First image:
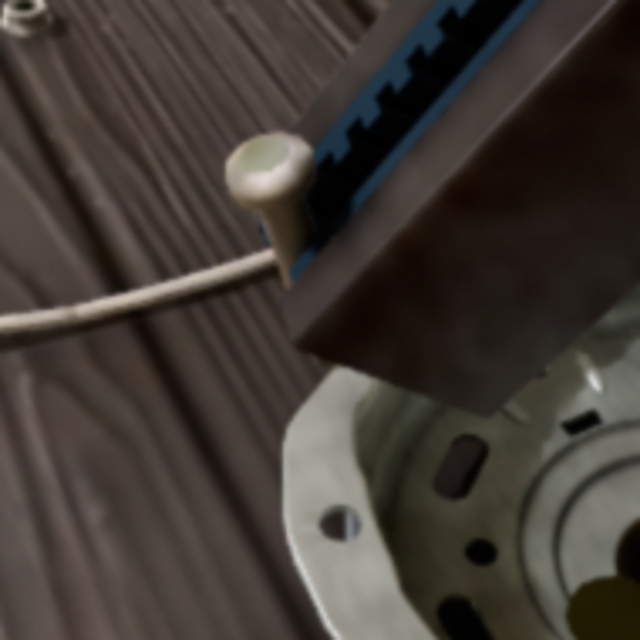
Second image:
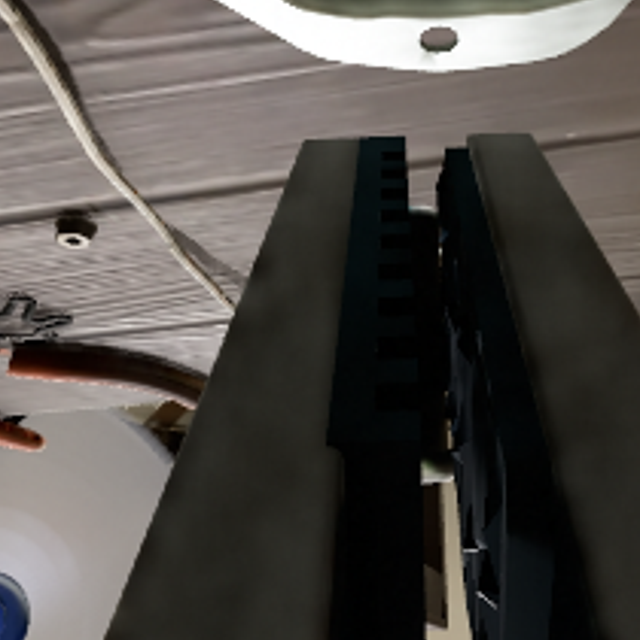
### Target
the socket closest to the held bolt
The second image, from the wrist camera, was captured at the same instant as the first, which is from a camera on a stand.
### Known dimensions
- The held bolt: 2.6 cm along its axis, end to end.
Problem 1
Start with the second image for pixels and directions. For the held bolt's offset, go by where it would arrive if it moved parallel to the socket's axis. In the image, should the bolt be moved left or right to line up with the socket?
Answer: Right

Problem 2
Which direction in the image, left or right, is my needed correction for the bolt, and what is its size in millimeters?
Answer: Right, 3.1 mm

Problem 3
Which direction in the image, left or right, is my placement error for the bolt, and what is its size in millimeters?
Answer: Left, 3.1 mm

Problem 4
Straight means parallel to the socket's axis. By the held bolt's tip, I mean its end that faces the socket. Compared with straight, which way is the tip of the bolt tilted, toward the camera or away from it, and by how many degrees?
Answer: Toward the camera, 15°

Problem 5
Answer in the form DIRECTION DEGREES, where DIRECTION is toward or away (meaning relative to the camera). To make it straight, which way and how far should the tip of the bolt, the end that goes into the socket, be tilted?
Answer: away 15

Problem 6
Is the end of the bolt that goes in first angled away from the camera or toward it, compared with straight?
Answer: toward
